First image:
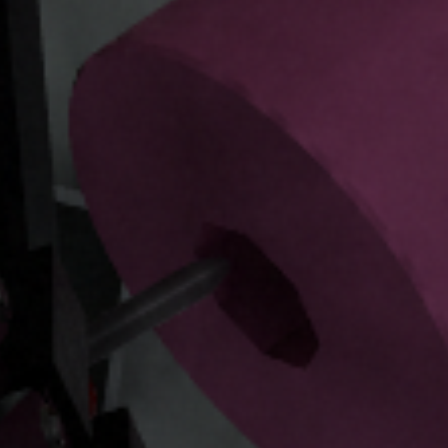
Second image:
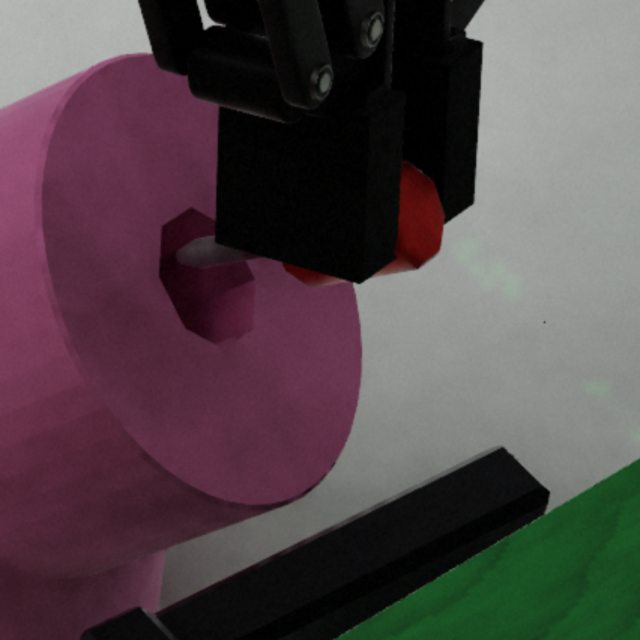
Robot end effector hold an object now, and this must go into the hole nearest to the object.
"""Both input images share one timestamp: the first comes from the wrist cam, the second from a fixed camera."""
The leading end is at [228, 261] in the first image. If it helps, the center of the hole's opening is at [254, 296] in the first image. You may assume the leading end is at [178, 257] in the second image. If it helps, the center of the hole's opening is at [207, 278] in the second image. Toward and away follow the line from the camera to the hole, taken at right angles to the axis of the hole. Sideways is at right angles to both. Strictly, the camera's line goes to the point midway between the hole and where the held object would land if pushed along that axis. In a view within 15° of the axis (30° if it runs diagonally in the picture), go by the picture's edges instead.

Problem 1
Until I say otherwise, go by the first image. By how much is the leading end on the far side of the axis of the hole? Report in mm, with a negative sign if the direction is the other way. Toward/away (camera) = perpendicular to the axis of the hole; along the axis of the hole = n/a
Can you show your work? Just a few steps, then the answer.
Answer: The first image: leading end at [228, 261], hole at [254, 296]
The second image: leading end at [178, 257], hole at [207, 278]
Let g be the gap along the axis, d the offset away from the first image's camera, and s the offset downward in the first image
s ≈ -3.9 mm
In the first image it looks -0.1 mm out along the axis: 0.91 g + 0.41 d + 0.01 s = -0.1
In the second image it looks -3.4 mm across the axis (down is positive): 0.77 d - 0.63 s = -3.4
Solving: g = 3.4 mm, d = -7.6 mm
Final answer: -7.6

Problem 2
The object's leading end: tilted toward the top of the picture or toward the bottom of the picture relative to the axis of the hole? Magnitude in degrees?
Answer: 6° down

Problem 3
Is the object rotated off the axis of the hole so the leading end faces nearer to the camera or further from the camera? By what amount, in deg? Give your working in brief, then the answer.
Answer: If it were straight, the object would be seen about 66° from end-on
It's seen about 74° from end-on
Its rear end leans 74 - 66 = 8° further from the camera, so its leading end points nearer to the camera
Final answer: 8° nearer
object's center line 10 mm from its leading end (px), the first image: [134, 317]
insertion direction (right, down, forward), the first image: [0.78, -0.54, 0.33]
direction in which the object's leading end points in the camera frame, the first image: [0.85, -0.49, 0.19]
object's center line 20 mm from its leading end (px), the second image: [321, 231]
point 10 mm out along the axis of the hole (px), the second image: [272, 251]
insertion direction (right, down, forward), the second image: [-0.74, 0.29, 0.61]
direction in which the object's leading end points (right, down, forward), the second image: [-0.79, 0.13, 0.60]
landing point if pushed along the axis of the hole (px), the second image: [156, 266]
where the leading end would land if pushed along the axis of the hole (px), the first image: [255, 241]
